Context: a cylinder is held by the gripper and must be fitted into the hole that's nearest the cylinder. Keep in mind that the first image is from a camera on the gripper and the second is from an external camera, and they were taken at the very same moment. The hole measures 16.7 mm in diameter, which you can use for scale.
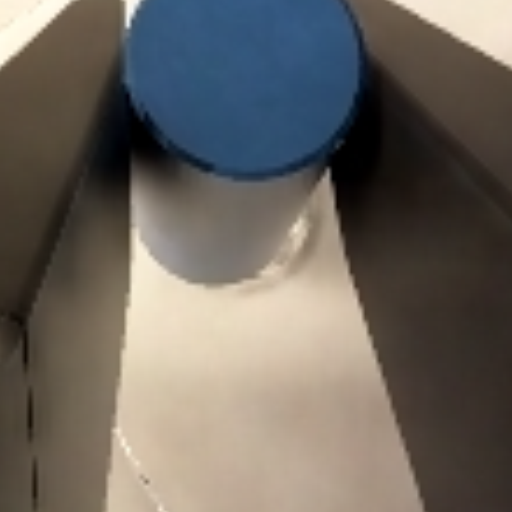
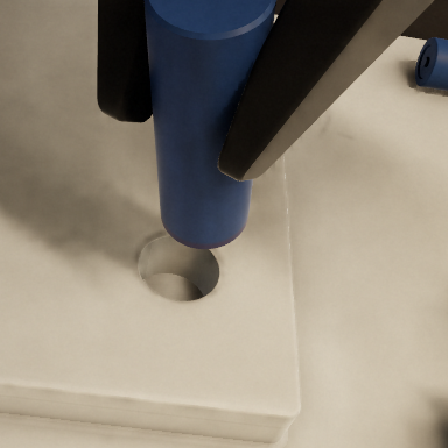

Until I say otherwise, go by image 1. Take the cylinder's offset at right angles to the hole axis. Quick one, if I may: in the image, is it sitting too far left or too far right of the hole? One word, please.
left
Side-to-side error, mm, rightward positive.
-2.3 mm
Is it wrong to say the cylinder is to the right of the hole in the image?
Yes
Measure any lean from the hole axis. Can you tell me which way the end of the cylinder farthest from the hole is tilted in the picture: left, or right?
Right
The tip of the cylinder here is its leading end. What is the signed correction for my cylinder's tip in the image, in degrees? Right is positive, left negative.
4°
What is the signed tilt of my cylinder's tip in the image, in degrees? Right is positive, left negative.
-4°
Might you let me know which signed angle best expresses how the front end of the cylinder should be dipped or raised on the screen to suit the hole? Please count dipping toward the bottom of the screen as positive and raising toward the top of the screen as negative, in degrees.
-13°
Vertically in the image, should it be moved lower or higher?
Lower
